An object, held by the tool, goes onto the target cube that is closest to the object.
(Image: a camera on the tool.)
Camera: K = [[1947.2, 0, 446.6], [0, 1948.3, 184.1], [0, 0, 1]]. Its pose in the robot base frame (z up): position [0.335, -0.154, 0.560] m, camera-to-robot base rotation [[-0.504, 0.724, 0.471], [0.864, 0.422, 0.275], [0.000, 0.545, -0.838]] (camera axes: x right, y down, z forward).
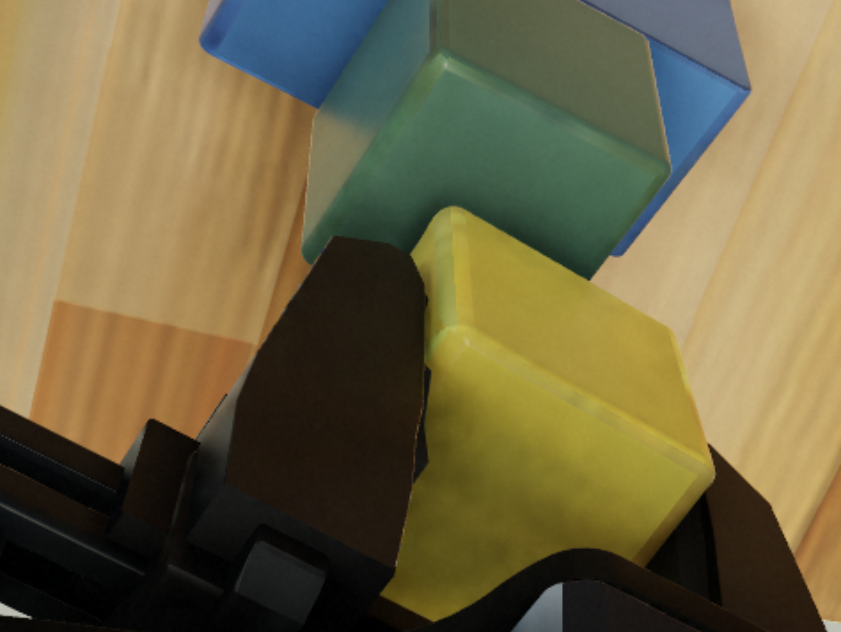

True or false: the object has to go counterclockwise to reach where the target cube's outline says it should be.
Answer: True.

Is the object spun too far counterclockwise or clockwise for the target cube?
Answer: Clockwise

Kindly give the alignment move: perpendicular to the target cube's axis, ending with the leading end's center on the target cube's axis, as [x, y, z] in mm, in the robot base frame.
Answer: [-11.6, -7.2, 0.0]

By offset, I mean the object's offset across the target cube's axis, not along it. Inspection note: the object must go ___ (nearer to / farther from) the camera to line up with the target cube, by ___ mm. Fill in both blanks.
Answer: Nearer to, 13.6 mm

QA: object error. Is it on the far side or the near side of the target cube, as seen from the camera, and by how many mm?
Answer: Far side, 13.6 mm

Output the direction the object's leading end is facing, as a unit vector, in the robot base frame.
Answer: [0.17, 0.07, -0.98]
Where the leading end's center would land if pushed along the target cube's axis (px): x=485, y=322
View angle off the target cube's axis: 34 degrees

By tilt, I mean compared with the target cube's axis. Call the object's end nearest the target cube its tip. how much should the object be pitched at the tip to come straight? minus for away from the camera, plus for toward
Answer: +11°

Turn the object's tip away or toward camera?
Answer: toward
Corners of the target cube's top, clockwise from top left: x=437, y=50, x=678, y=173, x=526, y=372, x=295, y=264
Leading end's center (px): x=487, y=374

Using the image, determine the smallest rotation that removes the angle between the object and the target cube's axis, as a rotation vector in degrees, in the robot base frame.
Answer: [-4, 10, 0]
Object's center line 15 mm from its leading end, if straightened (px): x=490, y=469
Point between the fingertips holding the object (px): x=487, y=437

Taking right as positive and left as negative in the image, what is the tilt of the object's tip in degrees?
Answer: -2°

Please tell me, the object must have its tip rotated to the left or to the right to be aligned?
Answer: To the right.
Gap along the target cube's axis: 9.1 mm
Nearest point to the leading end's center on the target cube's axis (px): x=485, y=269
